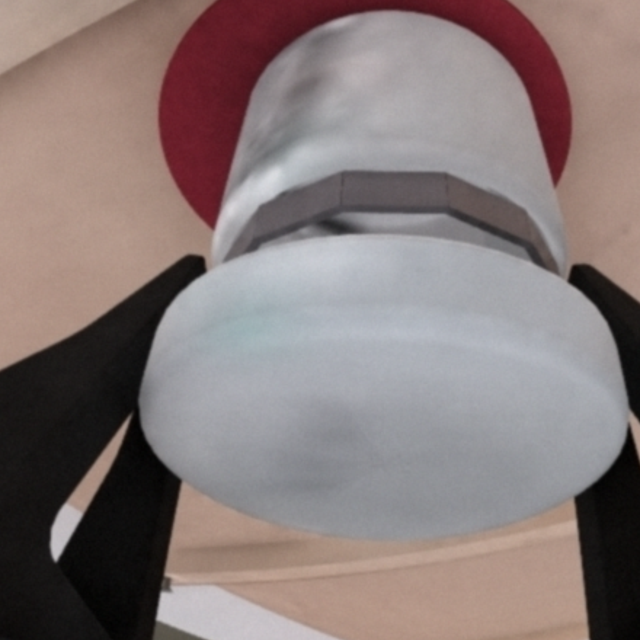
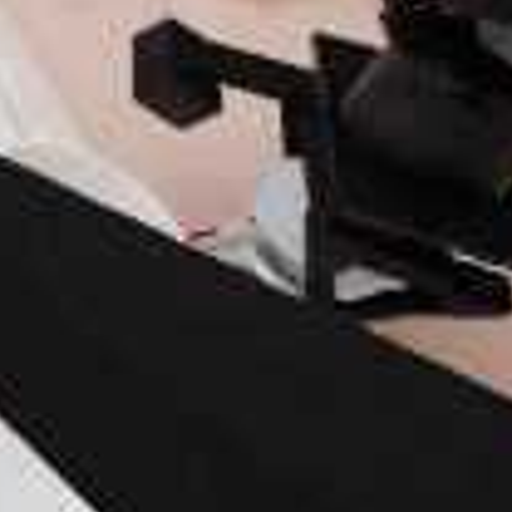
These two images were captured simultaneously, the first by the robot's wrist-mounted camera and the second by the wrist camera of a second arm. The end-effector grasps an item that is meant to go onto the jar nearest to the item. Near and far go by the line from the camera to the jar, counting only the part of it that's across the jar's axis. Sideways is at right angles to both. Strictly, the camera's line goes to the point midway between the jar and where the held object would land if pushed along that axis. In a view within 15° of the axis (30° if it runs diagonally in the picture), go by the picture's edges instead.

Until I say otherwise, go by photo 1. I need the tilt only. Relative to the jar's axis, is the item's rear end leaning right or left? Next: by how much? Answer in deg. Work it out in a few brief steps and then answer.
Leading end at (384, 392)
10 mm back along its center line: (382, 458)
If it were straight, that would be at (384, 458)
The difference has a component of 1.9 px left
At about 8.2 px/mm, that's 1.9 / 8.2 = 0.2 mm
Its rear end leans asin(0.2 / 10) = 1° that way, so its leading end points right
So: left, 1°
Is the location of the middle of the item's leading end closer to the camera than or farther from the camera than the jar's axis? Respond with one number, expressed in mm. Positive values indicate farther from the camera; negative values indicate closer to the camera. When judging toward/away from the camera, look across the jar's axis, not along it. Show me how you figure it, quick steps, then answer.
Photo 1: leading end at (384, 392), jar at (390, 327)
Photo 2: leading end at (323, 227), jar at (321, 250)
Let g be the gap along the axis, d the offset away from photo 1's camera, and s the offset to the right in photo 1
s ≈ -0.9 mm
In photo 1 it looks 8.8 mm out along the axis: 0.8 g + 0.6 d = 8.8
In photo 2 it looks -6.0 mm across the axis (down is positive): 0.8 d - 0.6 s = -6.0
Solving: g = 17.1 mm, d = -8.2 mm
So: -8.2
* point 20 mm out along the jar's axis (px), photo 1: (391, 439)
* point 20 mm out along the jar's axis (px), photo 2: (346, 230)
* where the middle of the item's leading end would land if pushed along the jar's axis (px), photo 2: (301, 244)
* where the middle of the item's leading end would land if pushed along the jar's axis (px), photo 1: (384, 294)
